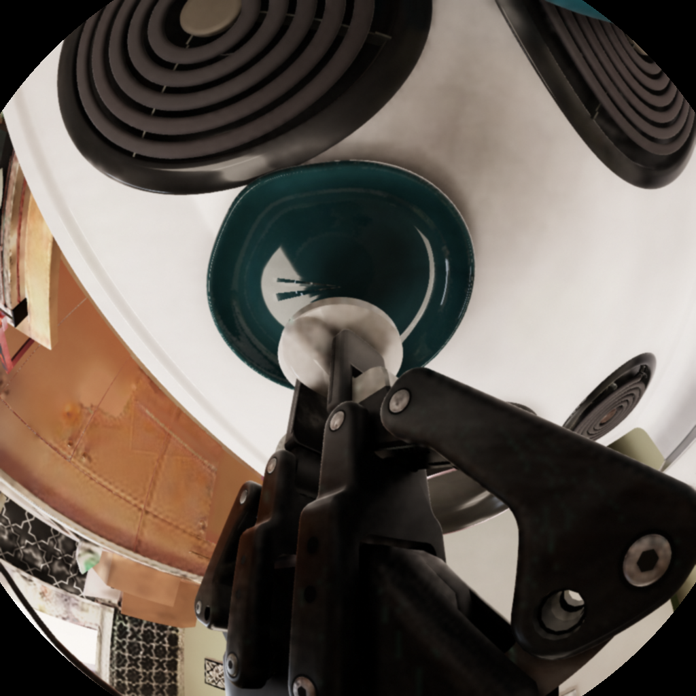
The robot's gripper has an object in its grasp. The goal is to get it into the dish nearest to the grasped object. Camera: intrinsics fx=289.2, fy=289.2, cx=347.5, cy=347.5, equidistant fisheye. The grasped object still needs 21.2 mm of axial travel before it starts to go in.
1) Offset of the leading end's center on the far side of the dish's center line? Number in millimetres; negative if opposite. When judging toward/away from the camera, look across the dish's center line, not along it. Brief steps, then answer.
Leading end at (340, 351), dish at (343, 300)
Gap along the axis ≈ 21.2 mm
Pushed straight in, it lands at (338, 323)
Its miss has a component of 22.0 px further from the camera
Scale that way ≈ 1.85 px/mm
Offset = 22.0 / 1.85 = 11.9 mm
So: 11.9
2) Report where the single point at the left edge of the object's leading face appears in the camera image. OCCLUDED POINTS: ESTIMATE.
(281, 356)
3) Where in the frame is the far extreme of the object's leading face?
(345, 393)
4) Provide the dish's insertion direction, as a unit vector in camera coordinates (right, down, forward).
[-0.07, -0.62, 0.78]
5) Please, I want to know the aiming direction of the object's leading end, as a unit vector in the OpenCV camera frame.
[-0.03, -0.60, 0.80]
